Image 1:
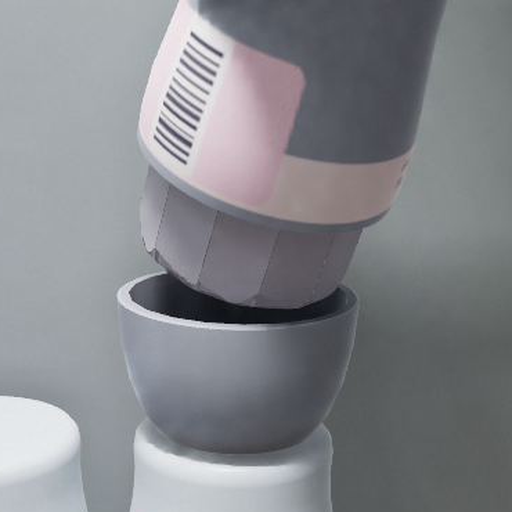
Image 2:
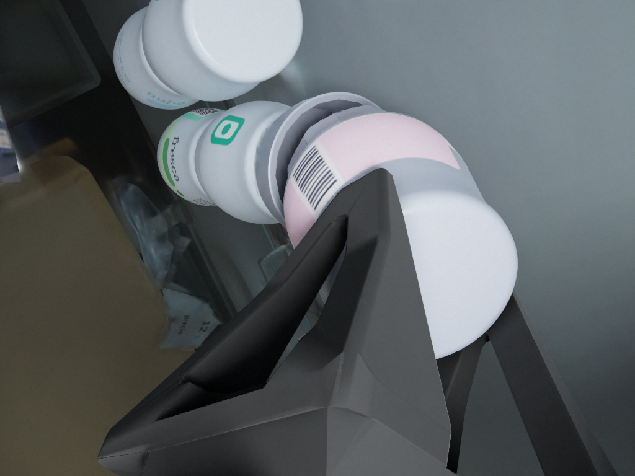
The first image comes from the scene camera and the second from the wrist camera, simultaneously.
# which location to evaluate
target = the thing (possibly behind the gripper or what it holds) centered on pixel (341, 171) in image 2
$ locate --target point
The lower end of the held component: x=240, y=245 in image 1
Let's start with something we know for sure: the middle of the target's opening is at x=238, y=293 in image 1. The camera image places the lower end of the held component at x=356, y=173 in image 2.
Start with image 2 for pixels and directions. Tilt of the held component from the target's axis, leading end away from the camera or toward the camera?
away
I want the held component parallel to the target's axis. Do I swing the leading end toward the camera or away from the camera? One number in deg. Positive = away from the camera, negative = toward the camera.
-13
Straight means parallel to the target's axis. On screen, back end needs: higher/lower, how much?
Higher, 20°
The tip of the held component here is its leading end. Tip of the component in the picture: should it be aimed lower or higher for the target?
lower
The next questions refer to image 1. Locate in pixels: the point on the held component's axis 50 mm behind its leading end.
x=307, y=26
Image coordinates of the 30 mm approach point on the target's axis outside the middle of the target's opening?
x=241, y=156
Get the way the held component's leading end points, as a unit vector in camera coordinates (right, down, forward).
[-0.24, 0.77, 0.58]
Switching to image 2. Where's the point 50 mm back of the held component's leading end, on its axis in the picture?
x=400, y=243
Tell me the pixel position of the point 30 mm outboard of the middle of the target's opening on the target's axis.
x=387, y=175
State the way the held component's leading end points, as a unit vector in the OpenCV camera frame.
[-0.17, -0.45, 0.87]
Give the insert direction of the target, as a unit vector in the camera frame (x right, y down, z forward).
[-0.43, -0.14, 0.89]
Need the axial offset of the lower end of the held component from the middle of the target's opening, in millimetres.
10.8 mm
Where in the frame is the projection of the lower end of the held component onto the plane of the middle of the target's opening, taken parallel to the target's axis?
x=341, y=171
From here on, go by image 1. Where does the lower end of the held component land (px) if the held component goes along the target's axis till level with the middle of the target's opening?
x=239, y=293
